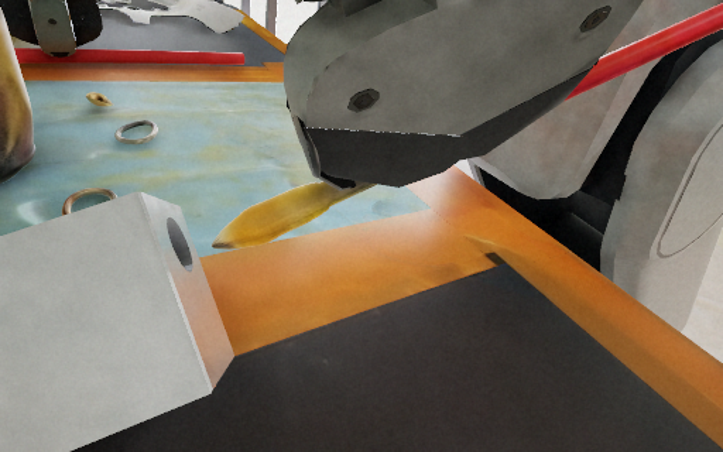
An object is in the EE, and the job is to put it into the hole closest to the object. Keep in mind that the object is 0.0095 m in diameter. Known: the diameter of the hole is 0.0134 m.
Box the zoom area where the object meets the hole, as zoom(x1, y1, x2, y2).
zoom(110, 150, 350, 390)
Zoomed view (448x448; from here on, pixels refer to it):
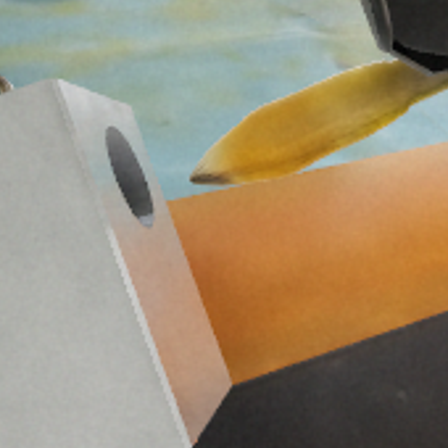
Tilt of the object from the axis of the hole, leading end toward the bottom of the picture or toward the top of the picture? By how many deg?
down, 5°
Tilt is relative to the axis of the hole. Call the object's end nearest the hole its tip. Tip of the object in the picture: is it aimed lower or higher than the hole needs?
lower
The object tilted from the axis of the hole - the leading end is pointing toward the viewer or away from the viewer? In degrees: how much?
away, 4°
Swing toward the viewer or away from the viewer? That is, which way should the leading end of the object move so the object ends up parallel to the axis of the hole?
toward
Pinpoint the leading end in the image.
(188, 181)
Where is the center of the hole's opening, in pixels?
(131, 177)
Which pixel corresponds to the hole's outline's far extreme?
(143, 173)
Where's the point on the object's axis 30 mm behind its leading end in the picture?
(402, 84)
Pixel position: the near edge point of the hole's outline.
(116, 181)
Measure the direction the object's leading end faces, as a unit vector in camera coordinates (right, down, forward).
[-0.91, 0.42, -0.08]
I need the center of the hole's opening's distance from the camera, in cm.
10.7 cm
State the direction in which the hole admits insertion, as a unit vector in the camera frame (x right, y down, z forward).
[-0.93, 0.34, -0.15]
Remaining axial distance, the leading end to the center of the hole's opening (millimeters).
6 mm
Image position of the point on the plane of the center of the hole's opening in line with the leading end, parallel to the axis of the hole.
(143, 197)
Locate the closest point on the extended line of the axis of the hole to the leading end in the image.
(177, 160)
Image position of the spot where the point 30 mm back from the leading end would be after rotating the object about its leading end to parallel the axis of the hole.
(409, 102)
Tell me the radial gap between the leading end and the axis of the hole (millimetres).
3 mm
